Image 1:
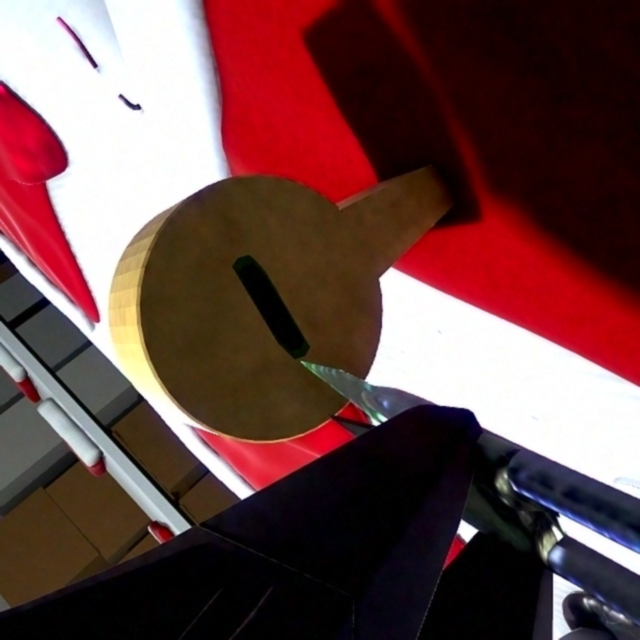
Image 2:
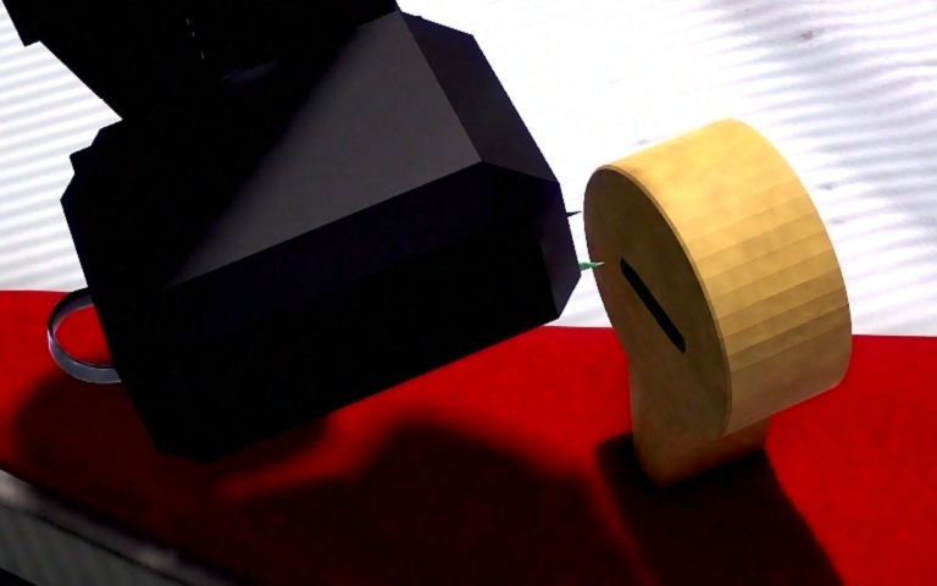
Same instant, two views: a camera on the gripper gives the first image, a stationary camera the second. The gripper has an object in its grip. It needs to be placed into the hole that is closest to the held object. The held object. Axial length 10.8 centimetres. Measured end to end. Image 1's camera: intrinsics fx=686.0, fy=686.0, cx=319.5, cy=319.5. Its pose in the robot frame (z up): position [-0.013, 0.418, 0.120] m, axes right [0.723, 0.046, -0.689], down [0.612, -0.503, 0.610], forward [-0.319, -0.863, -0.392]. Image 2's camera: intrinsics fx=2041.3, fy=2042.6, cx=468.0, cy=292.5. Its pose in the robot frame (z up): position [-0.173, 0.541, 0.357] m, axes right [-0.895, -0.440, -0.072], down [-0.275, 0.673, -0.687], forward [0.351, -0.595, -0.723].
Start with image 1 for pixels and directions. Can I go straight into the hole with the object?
Not yet. Swing the object's tail end 10 deg toward the top of the picture and 2 deg further from the camera, pivoting on its leading end. Shift the object 16.6 mm toward the top of the picture and 9.4 mm nearer to the camera. Then push it straight in.

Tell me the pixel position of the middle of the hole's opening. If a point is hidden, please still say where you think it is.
[272, 308]

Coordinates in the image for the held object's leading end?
[313, 387]

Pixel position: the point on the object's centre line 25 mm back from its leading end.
[371, 419]

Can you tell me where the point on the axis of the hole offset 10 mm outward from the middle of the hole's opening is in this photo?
[293, 306]

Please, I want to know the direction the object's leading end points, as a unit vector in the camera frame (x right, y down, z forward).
[-0.43, -0.15, 0.89]

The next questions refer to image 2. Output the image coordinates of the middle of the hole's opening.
[652, 305]

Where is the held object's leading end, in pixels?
[596, 236]

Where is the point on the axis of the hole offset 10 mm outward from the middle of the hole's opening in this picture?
[606, 324]

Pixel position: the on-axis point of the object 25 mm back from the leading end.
[477, 259]

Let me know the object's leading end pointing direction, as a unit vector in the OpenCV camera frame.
[0.94, -0.19, 0.29]

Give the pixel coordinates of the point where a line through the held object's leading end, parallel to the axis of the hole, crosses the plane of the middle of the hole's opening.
[604, 232]

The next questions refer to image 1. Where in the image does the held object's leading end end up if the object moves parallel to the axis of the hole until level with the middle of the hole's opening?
[309, 386]

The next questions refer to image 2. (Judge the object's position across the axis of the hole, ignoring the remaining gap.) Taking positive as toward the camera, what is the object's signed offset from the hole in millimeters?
-9.5 mm
